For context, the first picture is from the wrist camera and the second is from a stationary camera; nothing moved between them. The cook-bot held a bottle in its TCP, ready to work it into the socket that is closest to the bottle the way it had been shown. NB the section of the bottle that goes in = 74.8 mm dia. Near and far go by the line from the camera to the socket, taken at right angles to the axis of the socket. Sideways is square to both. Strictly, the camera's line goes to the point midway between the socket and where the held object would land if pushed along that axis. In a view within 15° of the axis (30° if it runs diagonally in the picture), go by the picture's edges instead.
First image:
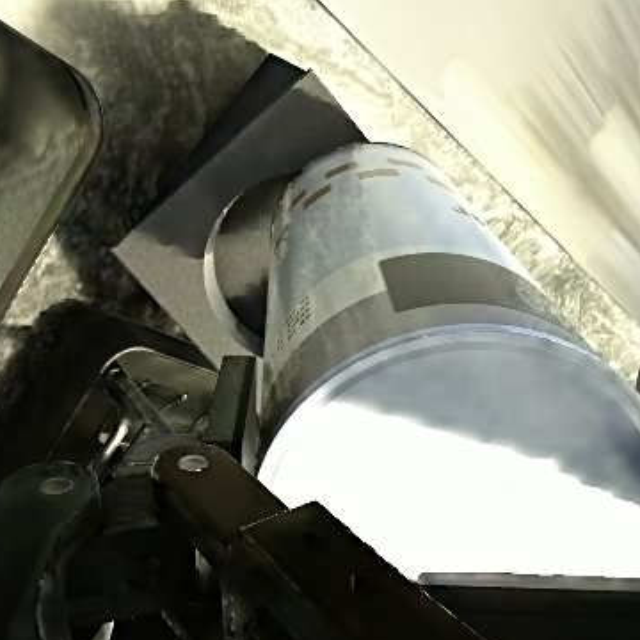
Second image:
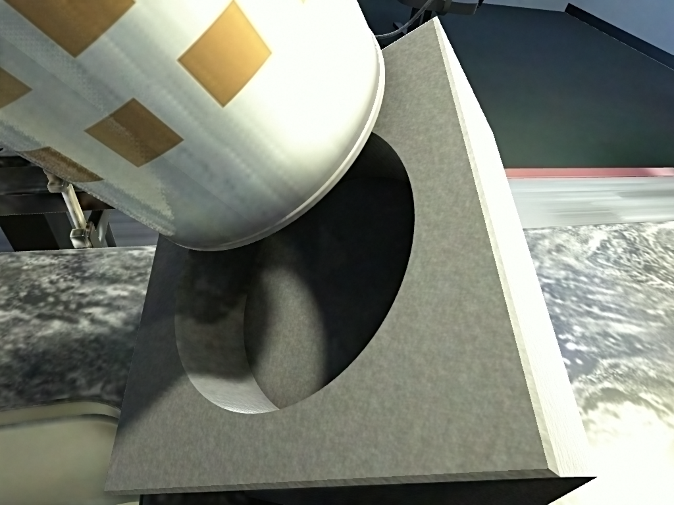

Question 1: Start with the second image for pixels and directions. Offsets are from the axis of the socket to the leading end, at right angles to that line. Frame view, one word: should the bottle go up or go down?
down

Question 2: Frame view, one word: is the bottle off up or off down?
up

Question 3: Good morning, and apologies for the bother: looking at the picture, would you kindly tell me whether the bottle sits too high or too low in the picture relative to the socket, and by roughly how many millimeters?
Too high, by 24 mm

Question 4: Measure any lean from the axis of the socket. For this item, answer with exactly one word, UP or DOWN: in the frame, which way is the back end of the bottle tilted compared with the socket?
UP

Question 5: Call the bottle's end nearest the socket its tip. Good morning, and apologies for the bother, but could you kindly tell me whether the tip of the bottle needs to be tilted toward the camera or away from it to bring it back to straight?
Toward

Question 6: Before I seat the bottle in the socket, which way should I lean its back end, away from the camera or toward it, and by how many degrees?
Away from the camera, by 8 degrees.

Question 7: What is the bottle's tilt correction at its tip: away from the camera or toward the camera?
The tip needs 8° toward the camera.

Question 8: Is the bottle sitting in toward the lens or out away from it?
out

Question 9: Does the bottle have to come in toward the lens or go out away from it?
in

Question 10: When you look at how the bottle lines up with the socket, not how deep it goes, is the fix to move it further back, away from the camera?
No
